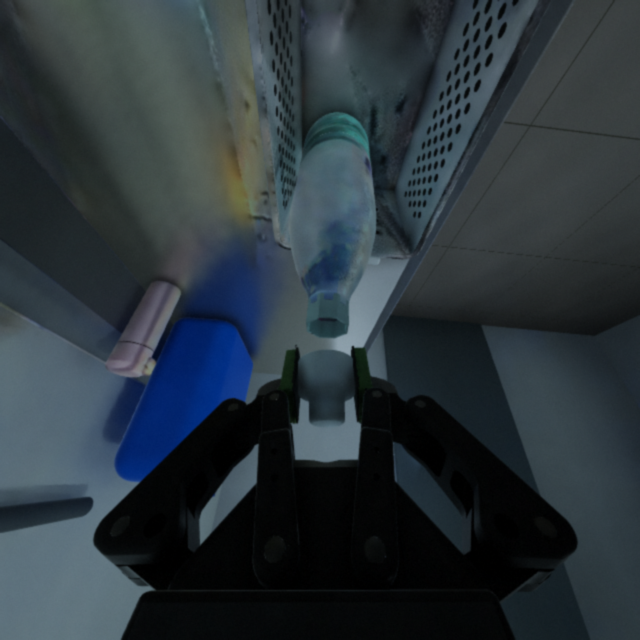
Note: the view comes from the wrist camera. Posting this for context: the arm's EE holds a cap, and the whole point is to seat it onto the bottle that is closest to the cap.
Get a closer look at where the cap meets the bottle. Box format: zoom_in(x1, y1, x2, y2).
zoom_in(230, 280, 390, 440)
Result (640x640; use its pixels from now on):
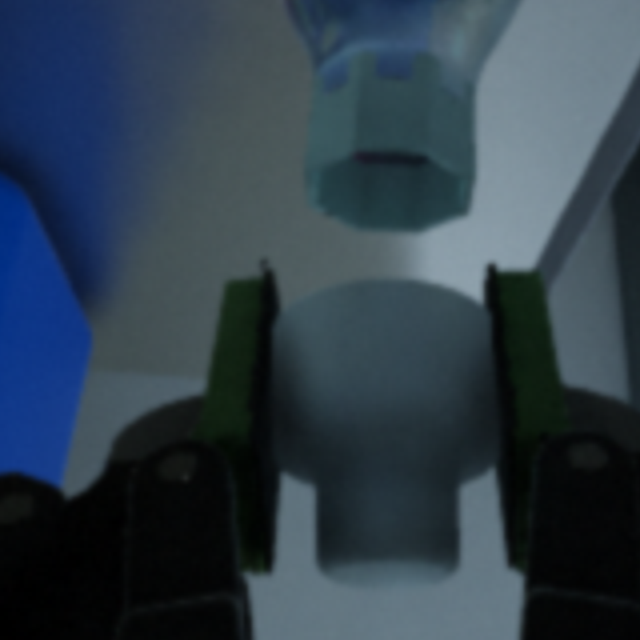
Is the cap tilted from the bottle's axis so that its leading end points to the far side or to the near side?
far side
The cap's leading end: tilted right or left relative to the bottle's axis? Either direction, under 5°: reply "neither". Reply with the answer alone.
neither
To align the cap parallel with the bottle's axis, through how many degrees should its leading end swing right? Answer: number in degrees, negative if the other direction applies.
+3
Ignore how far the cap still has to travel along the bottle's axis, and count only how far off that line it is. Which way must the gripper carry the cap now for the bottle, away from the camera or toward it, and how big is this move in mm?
Toward the camera, 3 mm.
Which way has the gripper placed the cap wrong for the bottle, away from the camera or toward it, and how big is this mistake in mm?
Away from the camera, 3 mm.
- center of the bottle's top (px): x=388, y=193
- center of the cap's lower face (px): x=384, y=328
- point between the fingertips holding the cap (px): x=384, y=319
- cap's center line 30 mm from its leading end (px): x=387, y=529
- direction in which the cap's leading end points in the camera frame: [0.00, -0.81, 0.59]
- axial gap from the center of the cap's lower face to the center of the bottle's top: 22 mm
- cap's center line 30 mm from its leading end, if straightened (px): x=374, y=532
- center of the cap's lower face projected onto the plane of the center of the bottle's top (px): x=390, y=203
